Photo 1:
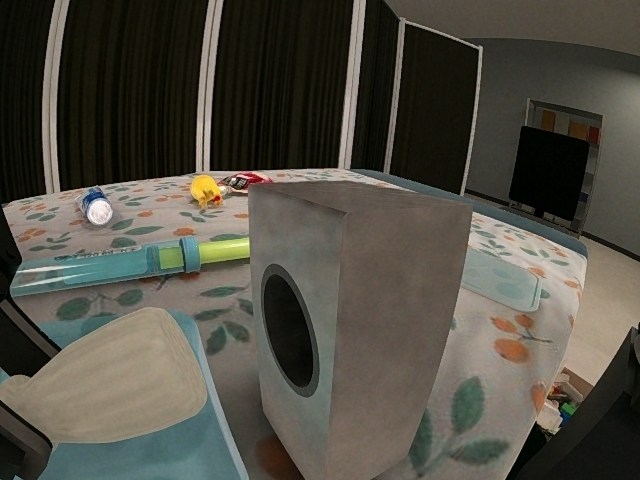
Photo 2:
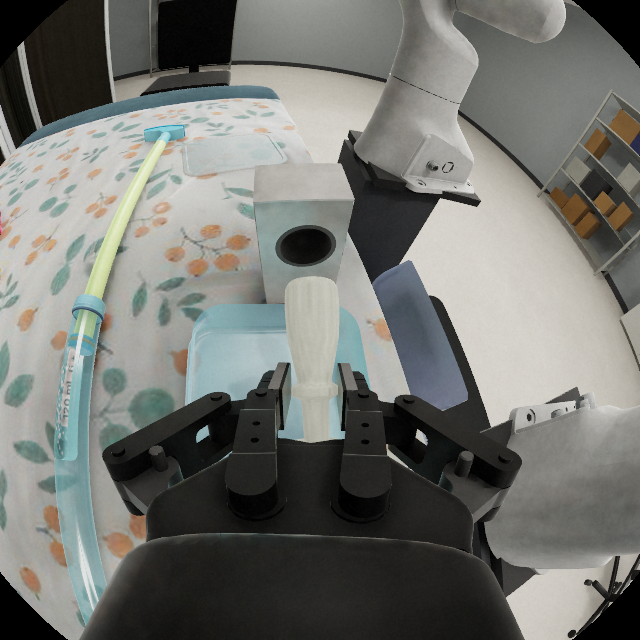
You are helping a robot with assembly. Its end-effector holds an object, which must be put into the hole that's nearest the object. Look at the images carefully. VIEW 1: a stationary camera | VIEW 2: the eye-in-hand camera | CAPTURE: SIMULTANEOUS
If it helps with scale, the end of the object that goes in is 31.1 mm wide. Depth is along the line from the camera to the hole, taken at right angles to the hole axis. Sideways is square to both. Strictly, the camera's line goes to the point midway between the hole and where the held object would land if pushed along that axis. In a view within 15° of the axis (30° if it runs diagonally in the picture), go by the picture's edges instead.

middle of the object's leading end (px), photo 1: (184, 355)
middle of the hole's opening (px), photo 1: (284, 332)
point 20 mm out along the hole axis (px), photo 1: (215, 348)
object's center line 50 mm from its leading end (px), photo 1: (50, 408)
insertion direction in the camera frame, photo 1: [0.86, -0.11, 0.49]
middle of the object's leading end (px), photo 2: (311, 283)
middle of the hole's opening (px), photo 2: (305, 247)
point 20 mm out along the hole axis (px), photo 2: (309, 271)
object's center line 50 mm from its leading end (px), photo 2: (314, 370)
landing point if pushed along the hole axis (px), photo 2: (305, 247)
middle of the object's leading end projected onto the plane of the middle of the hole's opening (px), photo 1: (284, 333)

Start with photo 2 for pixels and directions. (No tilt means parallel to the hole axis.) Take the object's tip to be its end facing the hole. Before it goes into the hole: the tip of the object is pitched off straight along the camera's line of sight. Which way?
Toward the lens

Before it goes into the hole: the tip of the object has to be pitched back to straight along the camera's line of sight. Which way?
Away from the lens

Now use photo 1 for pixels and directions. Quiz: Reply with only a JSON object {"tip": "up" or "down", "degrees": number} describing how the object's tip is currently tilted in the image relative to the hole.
{"tip": "up", "degrees": 12}

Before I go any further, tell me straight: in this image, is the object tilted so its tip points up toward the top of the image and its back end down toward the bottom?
Yes

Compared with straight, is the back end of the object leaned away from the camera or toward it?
Away from the camera

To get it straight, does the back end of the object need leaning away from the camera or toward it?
Toward the camera
